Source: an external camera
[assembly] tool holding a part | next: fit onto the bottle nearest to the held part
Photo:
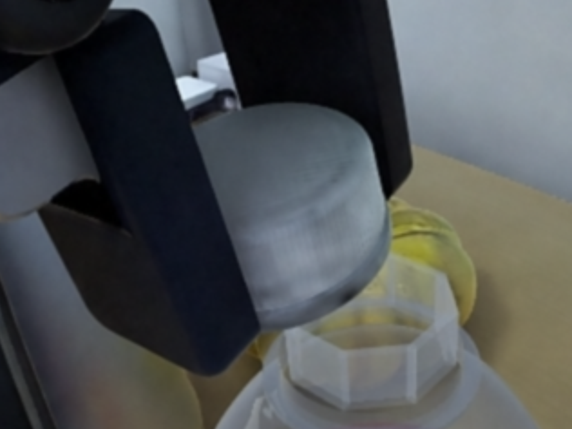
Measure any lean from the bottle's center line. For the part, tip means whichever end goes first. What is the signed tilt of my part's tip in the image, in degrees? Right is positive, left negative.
6.3°
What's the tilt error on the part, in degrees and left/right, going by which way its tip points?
6.3° right
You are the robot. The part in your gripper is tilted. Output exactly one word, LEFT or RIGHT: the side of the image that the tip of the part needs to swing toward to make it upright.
LEFT
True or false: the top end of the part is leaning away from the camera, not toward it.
False
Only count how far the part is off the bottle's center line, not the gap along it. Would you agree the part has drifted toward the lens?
Yes
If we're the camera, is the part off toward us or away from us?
toward us
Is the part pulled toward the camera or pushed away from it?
pulled
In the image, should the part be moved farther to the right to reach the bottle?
Yes
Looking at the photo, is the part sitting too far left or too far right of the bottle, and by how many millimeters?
Too far left, 11.3 mm
